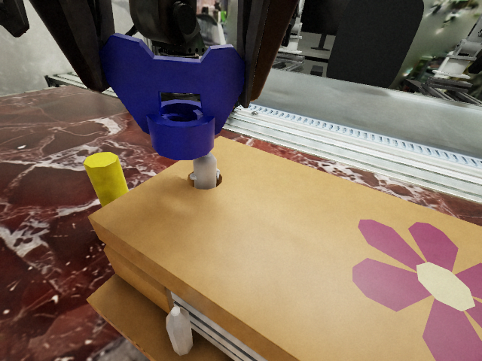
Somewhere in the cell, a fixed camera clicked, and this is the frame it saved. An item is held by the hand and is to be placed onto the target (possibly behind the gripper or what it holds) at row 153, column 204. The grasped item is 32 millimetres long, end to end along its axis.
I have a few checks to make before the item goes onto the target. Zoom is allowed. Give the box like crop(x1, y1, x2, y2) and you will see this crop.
crop(130, 30, 280, 180)
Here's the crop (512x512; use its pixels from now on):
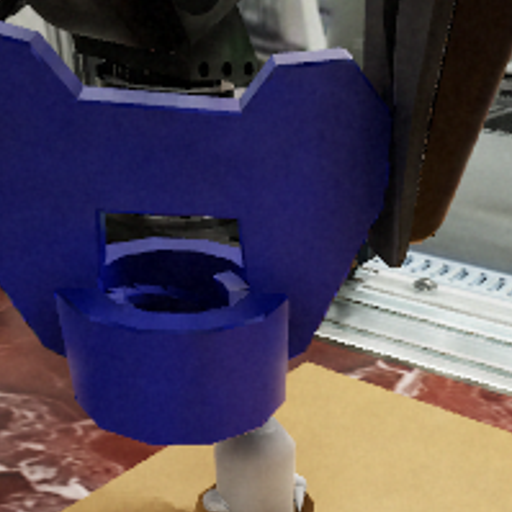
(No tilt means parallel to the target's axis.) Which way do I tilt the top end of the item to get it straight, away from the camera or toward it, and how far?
Away from the camera, 4 degrees
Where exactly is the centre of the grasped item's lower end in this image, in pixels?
(184, 390)
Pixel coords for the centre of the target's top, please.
(255, 422)
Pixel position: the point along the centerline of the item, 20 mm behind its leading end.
(169, 194)
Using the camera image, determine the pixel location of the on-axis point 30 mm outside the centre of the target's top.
(250, 120)
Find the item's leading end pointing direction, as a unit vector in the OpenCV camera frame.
[-0.11, 0.75, 0.65]
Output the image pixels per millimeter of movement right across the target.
9.1
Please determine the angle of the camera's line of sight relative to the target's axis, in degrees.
59
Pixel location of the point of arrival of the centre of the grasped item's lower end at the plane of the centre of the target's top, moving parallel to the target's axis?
(187, 422)
